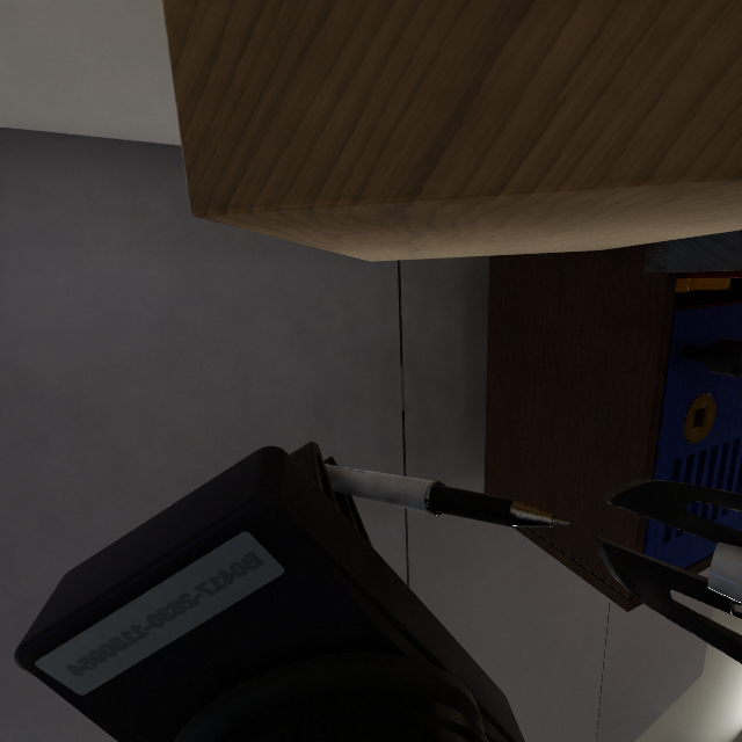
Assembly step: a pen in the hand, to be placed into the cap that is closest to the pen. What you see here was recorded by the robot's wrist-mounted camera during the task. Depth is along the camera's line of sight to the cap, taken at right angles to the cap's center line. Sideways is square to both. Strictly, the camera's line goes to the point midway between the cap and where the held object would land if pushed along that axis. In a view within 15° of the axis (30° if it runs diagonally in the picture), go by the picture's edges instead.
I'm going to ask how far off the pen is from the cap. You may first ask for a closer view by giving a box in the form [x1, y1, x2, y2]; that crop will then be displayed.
[342, 342, 742, 742]
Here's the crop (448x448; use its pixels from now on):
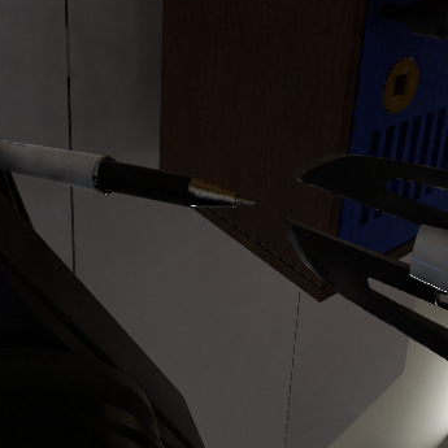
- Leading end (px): (256, 204)
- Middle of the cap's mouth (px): (418, 249)
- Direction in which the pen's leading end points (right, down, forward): [0.67, -0.08, -0.74]
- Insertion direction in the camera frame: [0.63, 0.12, -0.77]
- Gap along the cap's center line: 23.1 mm
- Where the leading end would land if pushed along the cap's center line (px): (409, 267)
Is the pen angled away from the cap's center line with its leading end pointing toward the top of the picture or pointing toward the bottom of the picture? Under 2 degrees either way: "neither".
Up
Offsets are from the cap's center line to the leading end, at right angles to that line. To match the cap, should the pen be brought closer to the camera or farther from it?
Farther
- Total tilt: 12 degrees
